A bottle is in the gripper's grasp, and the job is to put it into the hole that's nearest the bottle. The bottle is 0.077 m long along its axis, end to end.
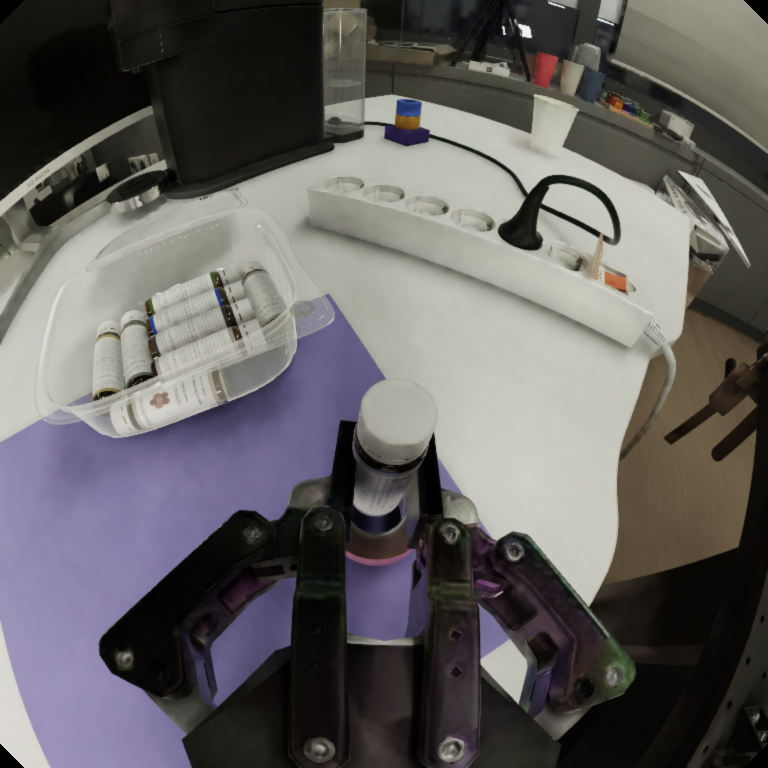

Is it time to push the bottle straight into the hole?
No. Swing the bottle's top 4° left, pivoting on its bottom. Shift the bottle 0.0016 m right and 0.0048 m closer to the camera. Then slide it straight in.
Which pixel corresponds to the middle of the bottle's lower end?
[374, 493]
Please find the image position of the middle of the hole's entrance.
[377, 504]
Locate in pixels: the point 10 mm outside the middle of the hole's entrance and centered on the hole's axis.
[377, 498]
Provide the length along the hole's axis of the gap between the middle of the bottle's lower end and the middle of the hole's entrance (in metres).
0.0024
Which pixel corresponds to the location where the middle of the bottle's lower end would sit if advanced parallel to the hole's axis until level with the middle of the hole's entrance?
[374, 494]
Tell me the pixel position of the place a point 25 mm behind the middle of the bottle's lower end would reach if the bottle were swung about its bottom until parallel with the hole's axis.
[376, 474]
